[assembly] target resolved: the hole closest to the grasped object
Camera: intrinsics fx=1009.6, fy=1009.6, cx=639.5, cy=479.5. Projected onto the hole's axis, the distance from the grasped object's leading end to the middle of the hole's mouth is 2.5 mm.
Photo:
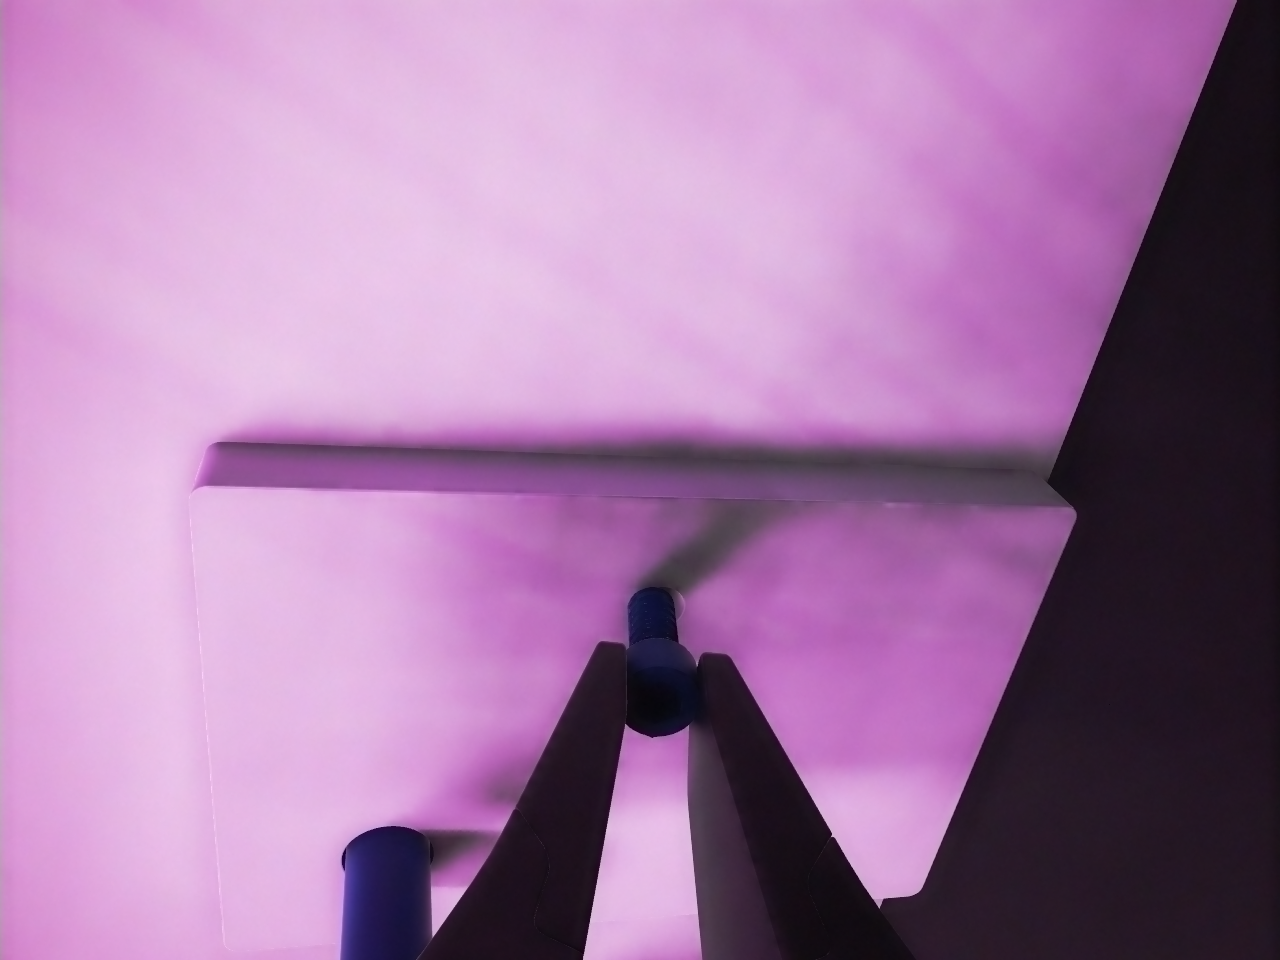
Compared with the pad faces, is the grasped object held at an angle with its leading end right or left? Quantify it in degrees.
right, 1°

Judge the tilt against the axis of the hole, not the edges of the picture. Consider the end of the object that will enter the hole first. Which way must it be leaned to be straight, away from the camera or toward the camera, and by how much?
Toward the camera, 11°

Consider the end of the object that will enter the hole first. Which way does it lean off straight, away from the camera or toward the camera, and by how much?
Away from the camera, 11°

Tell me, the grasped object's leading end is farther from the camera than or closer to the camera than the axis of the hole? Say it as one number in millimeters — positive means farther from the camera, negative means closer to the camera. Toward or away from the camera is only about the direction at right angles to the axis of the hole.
-3.3

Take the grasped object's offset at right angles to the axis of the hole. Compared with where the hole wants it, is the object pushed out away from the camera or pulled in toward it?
Pulled in

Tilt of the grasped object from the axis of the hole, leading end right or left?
right
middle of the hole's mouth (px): (659, 608)
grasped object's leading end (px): (650, 605)
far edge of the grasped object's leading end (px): (657, 625)
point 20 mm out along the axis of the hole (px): (686, 686)
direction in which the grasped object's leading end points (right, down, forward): [-0.03, -0.38, 0.92]
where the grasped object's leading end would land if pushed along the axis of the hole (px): (647, 596)
